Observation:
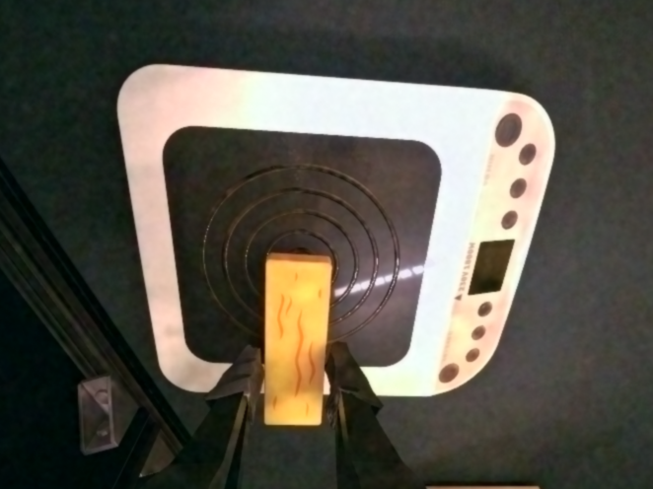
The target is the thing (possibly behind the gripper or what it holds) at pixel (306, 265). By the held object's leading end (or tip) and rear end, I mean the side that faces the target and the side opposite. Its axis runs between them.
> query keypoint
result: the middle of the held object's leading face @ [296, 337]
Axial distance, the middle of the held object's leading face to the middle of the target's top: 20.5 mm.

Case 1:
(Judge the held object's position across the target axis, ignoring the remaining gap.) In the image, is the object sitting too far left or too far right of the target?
Left
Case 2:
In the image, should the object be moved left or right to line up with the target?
Right
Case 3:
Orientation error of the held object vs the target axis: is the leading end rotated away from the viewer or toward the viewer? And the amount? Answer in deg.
away, 8°
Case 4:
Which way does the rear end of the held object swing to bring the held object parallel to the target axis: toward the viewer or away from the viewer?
away
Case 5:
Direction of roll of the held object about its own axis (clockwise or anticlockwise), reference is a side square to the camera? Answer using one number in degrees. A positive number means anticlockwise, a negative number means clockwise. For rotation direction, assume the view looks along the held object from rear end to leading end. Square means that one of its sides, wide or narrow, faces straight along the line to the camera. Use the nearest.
+2
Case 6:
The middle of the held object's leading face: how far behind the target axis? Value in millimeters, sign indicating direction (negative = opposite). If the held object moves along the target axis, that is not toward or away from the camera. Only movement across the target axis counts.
+25.1
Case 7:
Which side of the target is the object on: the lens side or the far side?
the far side
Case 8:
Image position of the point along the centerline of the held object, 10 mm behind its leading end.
[295, 347]
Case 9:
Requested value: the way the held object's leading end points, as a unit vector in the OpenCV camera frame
[-0.06, -0.33, 0.94]
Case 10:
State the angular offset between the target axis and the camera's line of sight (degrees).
24°
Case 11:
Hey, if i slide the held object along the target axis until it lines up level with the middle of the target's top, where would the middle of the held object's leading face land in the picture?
[298, 312]
